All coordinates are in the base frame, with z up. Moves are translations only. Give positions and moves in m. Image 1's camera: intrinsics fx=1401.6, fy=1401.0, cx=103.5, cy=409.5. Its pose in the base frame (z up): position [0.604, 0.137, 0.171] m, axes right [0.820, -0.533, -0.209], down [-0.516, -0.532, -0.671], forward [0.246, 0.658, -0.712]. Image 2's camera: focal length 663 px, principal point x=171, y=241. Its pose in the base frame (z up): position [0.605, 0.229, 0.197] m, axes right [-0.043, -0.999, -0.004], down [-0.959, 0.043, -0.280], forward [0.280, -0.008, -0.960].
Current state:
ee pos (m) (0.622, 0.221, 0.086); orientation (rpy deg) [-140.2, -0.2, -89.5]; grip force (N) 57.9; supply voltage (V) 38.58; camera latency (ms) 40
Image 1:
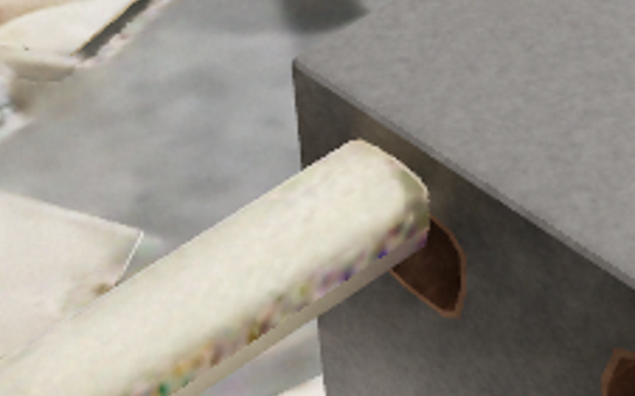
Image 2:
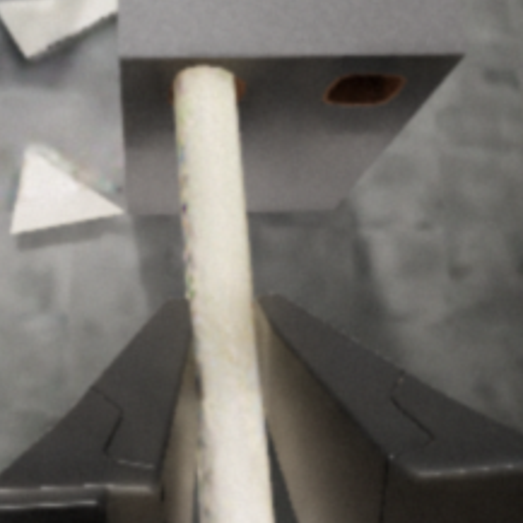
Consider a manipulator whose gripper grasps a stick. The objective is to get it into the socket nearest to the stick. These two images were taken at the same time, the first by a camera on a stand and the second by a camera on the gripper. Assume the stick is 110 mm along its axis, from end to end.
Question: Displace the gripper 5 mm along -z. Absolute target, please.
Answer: (0.622, 0.221, 0.081)

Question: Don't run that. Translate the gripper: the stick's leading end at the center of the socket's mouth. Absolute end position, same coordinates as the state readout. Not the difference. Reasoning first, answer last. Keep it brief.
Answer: Now at (0.622, 0.221, 0.086)
Move by (0.000, -0.001, -0.007)
x: 0.622 + 0.000 = 0.622
y: 0.221 - 0.001 = 0.220
z: 0.086 - 0.007 = 0.079
Final answer: (0.622, 0.220, 0.079)
